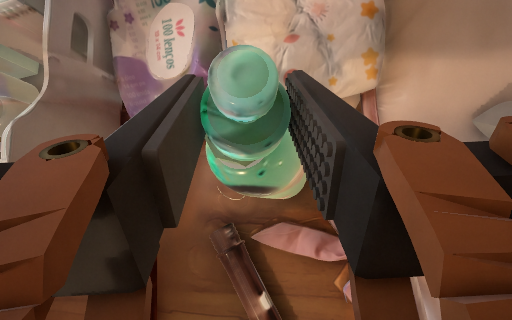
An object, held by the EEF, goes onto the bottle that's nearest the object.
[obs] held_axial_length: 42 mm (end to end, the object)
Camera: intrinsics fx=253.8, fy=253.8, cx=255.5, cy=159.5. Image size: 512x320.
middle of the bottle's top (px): [233, 131]
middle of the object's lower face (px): [246, 122]
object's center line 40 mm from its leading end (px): [243, 77]
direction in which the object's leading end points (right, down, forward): [-0.01, 0.16, 0.99]
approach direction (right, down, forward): [0.23, 0.16, 0.96]
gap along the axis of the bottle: 5 mm
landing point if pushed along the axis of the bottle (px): [249, 125]
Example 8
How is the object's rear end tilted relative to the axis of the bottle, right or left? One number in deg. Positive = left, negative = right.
-14.3
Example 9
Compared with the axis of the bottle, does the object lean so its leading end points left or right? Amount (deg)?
left, 14.3 deg
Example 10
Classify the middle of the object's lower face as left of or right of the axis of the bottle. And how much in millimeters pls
right, 8 mm
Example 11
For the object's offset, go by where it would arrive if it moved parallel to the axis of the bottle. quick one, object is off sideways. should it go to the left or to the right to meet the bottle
to the left
